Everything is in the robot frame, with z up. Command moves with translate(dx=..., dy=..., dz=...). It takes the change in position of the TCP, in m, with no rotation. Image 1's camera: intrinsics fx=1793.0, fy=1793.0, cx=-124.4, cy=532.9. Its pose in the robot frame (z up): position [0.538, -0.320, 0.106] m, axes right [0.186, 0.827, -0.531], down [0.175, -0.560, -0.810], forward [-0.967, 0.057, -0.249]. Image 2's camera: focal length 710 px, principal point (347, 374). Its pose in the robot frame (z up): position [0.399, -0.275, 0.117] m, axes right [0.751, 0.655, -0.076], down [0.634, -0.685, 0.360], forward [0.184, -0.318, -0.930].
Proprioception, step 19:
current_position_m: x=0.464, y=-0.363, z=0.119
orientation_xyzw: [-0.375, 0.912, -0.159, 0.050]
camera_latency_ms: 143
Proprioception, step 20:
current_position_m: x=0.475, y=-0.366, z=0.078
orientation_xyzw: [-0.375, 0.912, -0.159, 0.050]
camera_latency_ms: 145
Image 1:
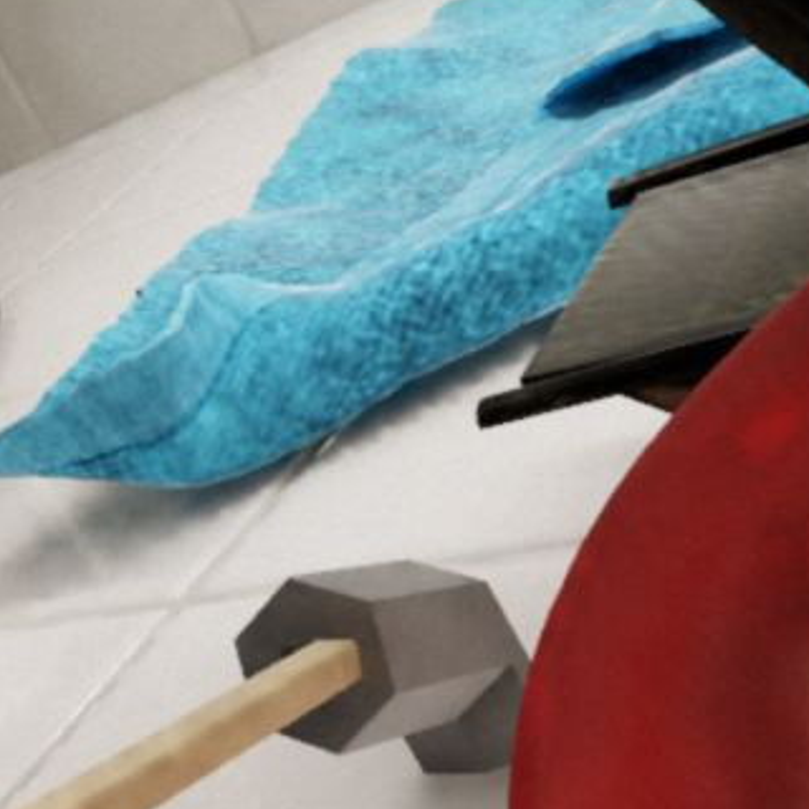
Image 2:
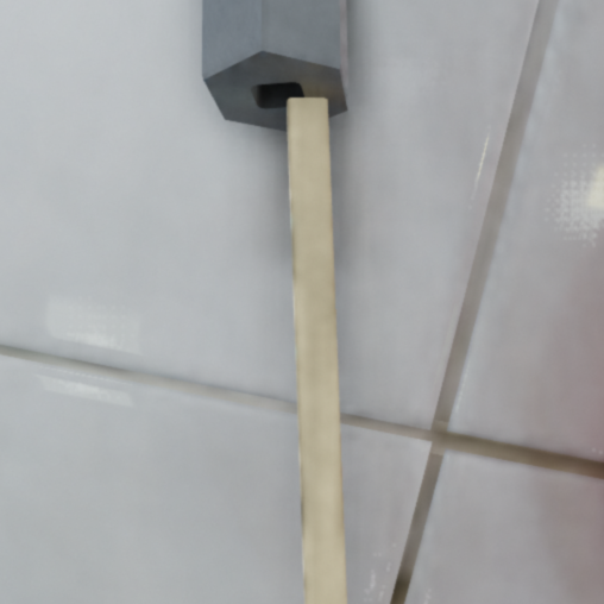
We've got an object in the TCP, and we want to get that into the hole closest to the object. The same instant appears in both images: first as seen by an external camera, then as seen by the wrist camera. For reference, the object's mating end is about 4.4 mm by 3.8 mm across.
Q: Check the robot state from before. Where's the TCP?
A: x=0.475, y=-0.366, z=0.078
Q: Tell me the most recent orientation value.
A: [-0.375, 0.912, -0.159, 0.050]
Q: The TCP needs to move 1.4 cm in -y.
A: translate(dx=0.000, dy=-0.014, dz=0.000)
